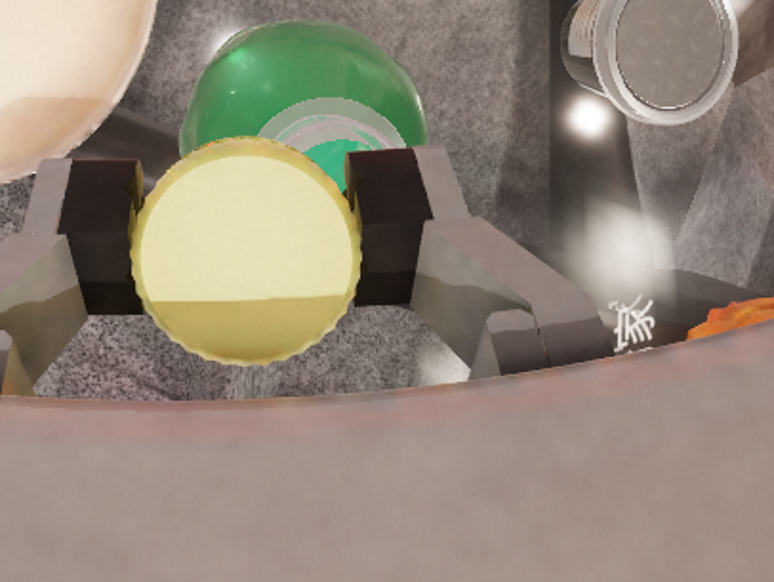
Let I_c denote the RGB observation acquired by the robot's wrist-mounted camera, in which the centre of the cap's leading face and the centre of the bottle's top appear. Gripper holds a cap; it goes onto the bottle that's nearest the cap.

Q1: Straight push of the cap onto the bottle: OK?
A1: Not yet. Swing the cap's rear end 6.3° toward the bottom of the picture, pivoting on its leading end. Move the cap 16.3 mm to the right and 2.1 mm toward the top of the picture. Then guide it straight on.
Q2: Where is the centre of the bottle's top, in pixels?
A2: (340, 201)
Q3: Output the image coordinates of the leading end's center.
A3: (245, 237)
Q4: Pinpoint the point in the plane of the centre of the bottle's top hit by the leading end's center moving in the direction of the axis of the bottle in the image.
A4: (244, 215)
